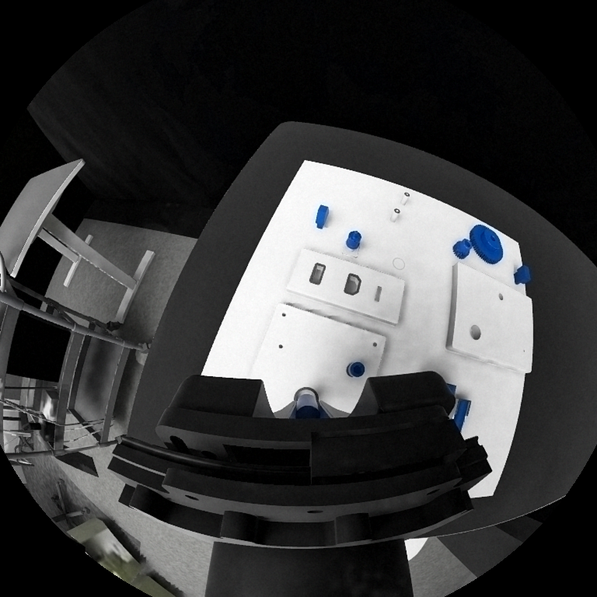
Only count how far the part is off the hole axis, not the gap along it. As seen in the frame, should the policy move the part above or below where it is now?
Above
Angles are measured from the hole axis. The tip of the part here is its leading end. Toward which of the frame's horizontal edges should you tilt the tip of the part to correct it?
Toward the bottom edge
